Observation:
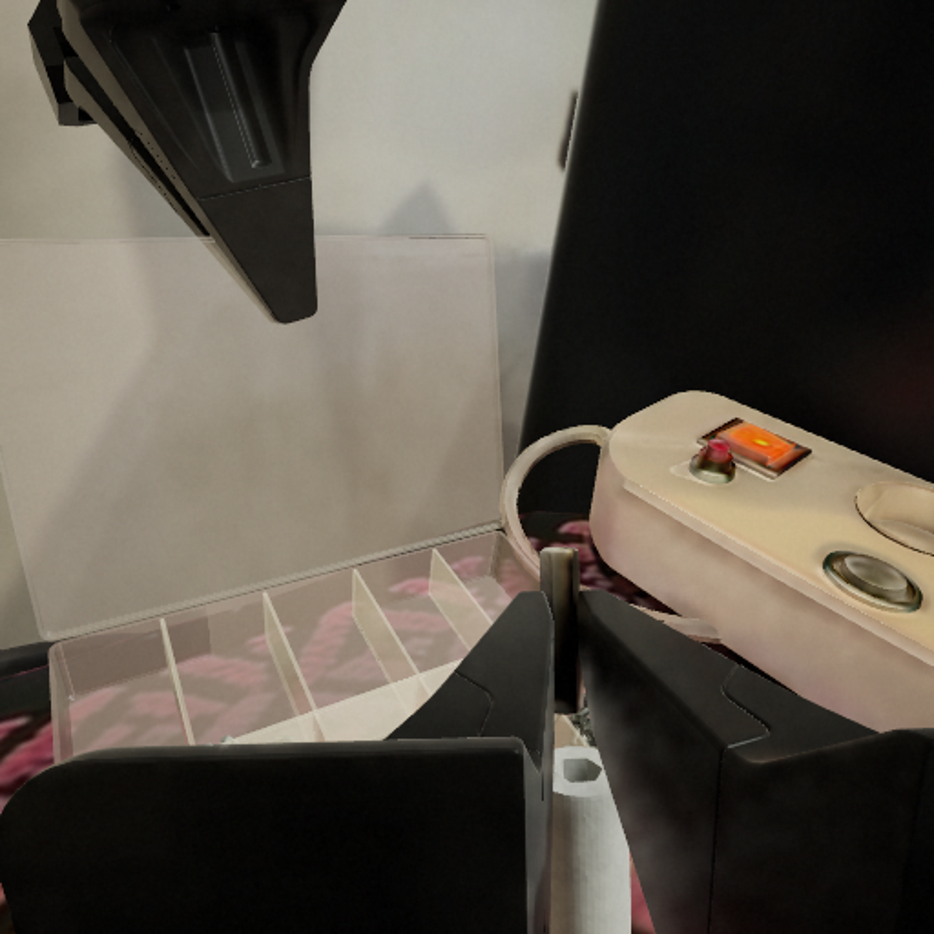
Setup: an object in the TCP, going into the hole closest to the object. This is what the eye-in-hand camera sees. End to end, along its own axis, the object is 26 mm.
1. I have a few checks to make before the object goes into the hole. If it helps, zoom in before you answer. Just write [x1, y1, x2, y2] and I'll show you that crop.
[370, 490, 720, 840]
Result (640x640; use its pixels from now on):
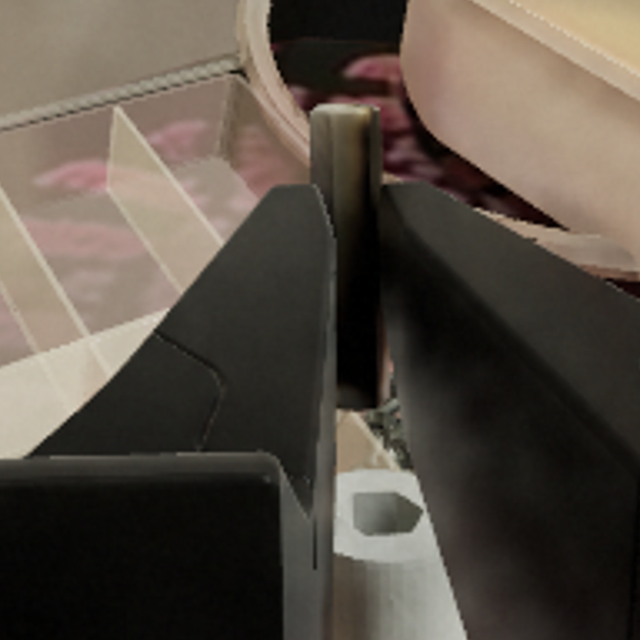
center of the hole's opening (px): (380,512)
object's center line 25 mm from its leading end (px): (344,118)
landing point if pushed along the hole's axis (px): (358,521)
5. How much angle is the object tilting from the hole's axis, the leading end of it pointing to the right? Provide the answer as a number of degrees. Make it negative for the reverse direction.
0
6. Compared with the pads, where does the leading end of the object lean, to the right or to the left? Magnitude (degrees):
0 degrees
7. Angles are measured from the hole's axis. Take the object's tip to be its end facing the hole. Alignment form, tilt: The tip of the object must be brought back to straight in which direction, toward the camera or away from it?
The tip must be brought back 5° away from the camera.
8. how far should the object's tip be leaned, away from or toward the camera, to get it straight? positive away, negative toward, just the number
+5°
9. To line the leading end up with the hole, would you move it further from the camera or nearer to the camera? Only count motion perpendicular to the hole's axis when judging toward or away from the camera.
further
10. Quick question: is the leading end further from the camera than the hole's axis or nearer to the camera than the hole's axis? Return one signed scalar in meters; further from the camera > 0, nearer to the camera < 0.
-0.0017
